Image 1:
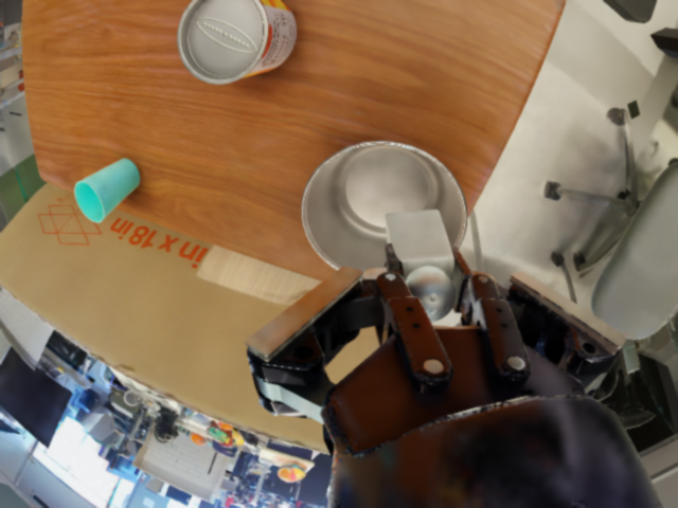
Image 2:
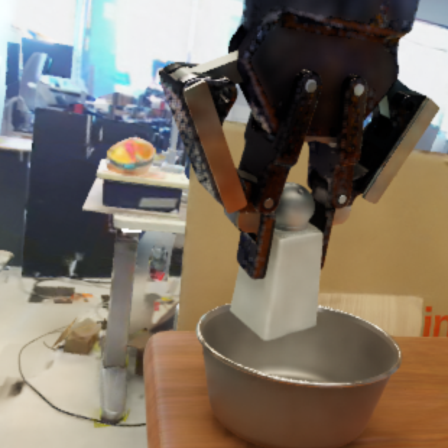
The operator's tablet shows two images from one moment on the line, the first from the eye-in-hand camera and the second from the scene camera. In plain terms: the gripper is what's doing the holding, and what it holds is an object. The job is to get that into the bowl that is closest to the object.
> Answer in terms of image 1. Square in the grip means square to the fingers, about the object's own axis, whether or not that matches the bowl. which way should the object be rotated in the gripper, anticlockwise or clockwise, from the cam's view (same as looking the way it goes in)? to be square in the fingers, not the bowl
clockwise
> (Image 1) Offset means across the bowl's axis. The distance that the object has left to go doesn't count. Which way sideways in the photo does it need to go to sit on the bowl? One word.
left
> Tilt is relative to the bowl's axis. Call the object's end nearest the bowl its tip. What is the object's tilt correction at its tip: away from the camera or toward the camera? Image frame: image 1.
The tip needs 9° toward the camera.
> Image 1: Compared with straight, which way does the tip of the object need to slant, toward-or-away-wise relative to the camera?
Toward the camera
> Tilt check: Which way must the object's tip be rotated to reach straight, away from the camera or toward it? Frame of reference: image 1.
The tip must be rotated 9° toward the camera.
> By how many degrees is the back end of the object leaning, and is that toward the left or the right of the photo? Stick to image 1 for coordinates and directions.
6°, toward the right.
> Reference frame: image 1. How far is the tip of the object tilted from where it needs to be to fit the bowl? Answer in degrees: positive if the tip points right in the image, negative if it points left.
-6°
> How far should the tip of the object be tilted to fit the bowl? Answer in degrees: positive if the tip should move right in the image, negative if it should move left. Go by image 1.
+6°
